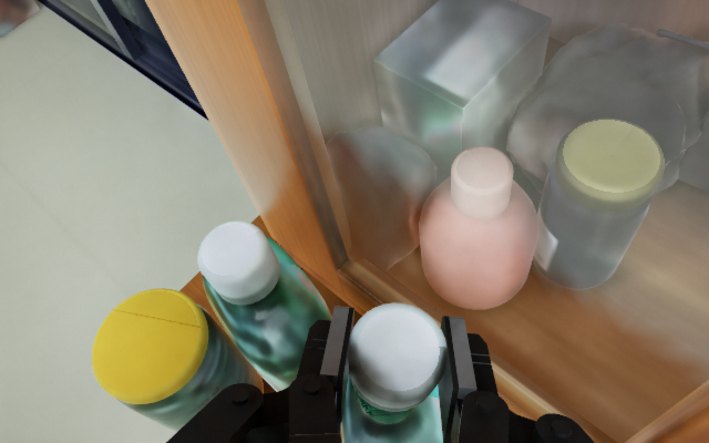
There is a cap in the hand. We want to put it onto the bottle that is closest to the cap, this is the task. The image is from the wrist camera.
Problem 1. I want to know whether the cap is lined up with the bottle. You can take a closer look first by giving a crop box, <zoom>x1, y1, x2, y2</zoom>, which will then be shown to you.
<zoom>340, 293, 490, 443</zoom>
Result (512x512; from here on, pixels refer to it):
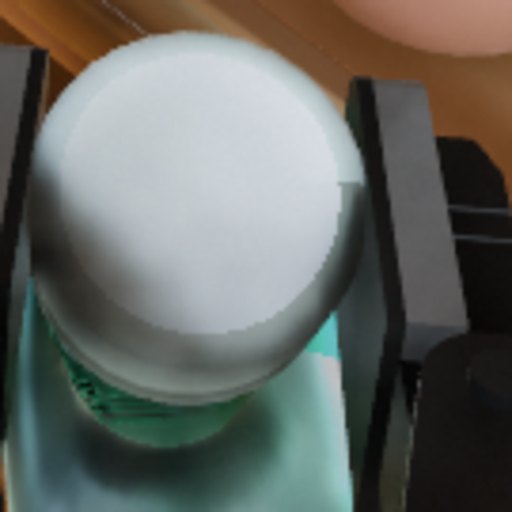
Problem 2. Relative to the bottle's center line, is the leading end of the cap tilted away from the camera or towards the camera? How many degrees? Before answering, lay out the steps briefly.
Leading end at (182, 243)
20 mm back along its center line: (196, 199)
If it were straight, that would be at (164, 176)
The difference has a component of 30.5 px towards the camera
At about 10.63 px/mm, that's 30.5 / 10.63 = 2.9 mm
Its upper end leans asin(2.9 / 20) = 8° that way, so its leading end points away from the camera
Final answer: 8 degrees away
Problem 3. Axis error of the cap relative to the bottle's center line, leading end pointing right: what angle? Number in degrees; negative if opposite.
-6
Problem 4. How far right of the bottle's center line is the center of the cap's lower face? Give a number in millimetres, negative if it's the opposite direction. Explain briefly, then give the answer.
Leading end at (182, 243), bottle at (146, 291)
Gap along the axis ≈ 14.3 mm
Pushed straight on, it lands at (194, 284)
Its miss has a component of 47.7 px right
Scale that way ≈ 9.43 px/mm
Offset = 47.7 / 9.43 = 5.1 mm
Final answer: 5.1
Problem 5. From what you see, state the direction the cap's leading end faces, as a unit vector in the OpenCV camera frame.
[0.00, 0.42, 0.91]
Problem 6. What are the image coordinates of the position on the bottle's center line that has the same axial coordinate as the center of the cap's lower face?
(132, 250)
